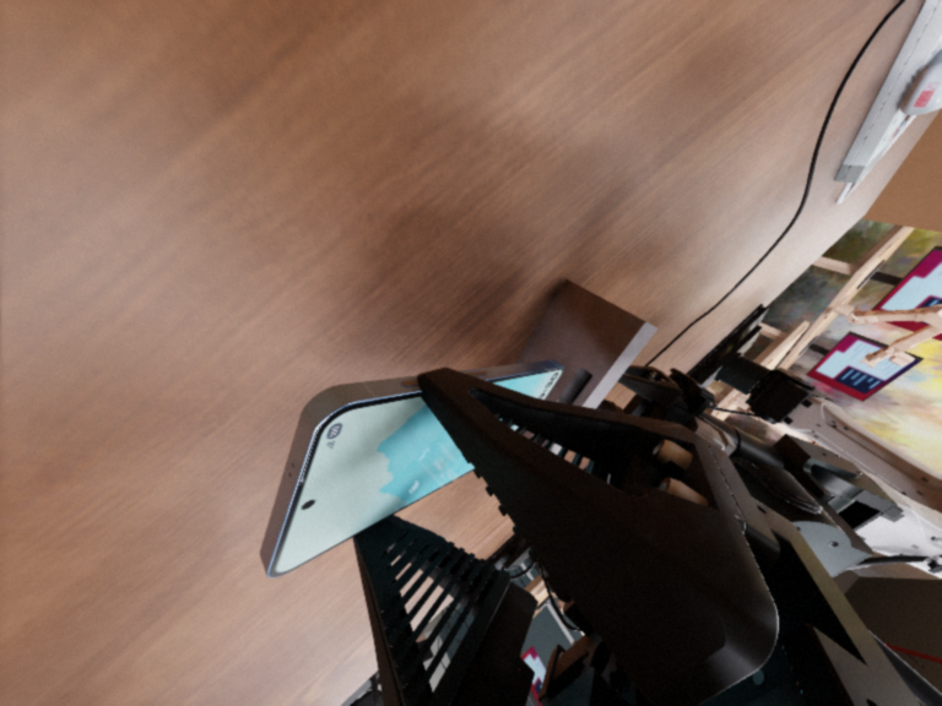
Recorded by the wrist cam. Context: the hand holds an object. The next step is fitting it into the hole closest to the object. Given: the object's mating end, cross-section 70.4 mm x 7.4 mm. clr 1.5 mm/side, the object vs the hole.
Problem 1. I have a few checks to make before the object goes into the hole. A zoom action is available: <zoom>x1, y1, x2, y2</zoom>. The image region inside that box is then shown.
<zoom>220, 186, 740, 706</zoom>
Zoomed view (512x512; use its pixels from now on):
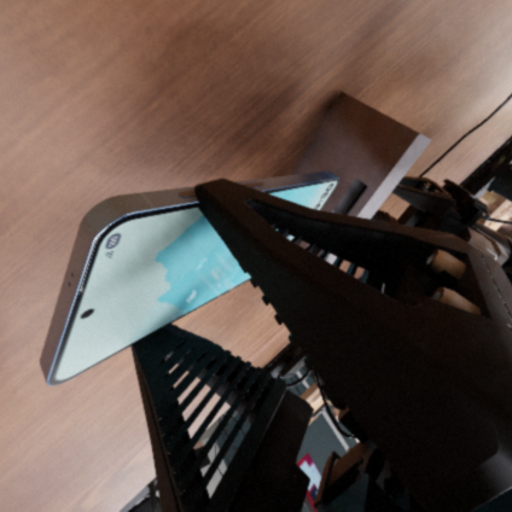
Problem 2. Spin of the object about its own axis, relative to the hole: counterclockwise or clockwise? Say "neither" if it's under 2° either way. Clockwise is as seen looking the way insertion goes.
neither
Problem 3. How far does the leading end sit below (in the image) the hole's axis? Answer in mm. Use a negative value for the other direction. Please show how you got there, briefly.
Leading end at (309, 217), hole at (332, 222)
Gap along the axis ≈ 27.5 mm
Pushed straight in, it lands at (331, 216)
Its miss has a component of 6.7 px toward the top of the picture
Scale that way ≈ 1.41 px/mm
Offset = 6.7 / 1.41 = 4.8 mm
Answer: -4.8
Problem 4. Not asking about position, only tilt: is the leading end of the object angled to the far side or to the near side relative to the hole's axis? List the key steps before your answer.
Leading end at (309, 217)
50 mm back along its center line: (266, 232)
If it were straight, that would be at (256, 219)
The difference has a component of 8.5 px to the near side
At about 1.36 px/mm, that's 8.5 / 1.36 = 6.2 mm
Its back end leans asin(6.2 / 50) = 7° that way, so its leading end points to the far side
Answer: Far side
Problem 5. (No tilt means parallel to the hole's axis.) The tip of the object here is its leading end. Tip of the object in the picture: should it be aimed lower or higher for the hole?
lower
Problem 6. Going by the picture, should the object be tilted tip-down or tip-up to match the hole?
tip-down
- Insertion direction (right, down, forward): [0.72, 0.10, 0.69]
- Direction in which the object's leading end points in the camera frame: [0.61, -0.02, 0.79]
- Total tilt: 11°
